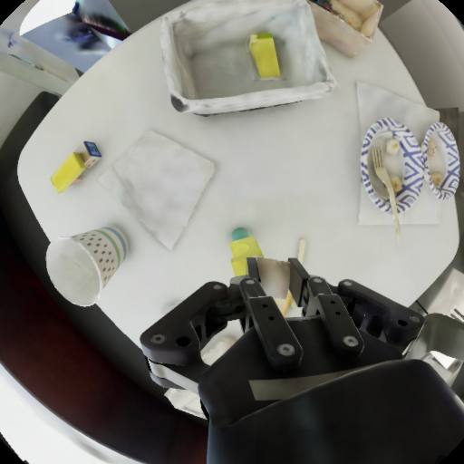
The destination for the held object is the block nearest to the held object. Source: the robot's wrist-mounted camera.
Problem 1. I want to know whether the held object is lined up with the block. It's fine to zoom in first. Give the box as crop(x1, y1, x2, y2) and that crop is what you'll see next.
crop(200, 250, 310, 360)
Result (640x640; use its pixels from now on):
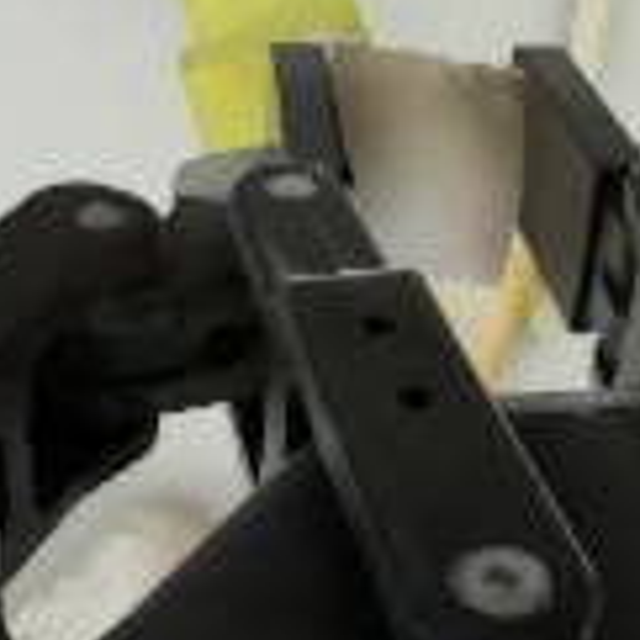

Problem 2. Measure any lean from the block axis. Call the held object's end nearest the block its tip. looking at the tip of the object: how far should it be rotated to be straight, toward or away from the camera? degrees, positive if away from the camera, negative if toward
-18°

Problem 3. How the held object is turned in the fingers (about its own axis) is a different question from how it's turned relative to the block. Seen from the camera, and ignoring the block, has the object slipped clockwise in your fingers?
Yes

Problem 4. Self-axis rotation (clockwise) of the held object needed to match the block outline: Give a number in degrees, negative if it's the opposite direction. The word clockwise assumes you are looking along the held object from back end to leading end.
-27

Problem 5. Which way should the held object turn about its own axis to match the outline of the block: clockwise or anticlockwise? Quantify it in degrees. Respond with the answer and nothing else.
Anticlockwise, 27°
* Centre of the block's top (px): (295, 132)
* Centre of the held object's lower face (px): (382, 140)
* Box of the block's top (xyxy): [177, 21, 406, 235]
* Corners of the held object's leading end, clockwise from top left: (308, 29), (491, 63), (453, 246), (270, 216)
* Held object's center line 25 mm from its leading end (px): (416, 163)
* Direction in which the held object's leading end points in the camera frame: [-0.02, 0.07, 1.00]
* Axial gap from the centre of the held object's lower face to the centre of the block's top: 8.1 mm
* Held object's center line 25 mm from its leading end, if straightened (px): (415, 223)
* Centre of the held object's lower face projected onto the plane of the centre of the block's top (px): (373, 117)
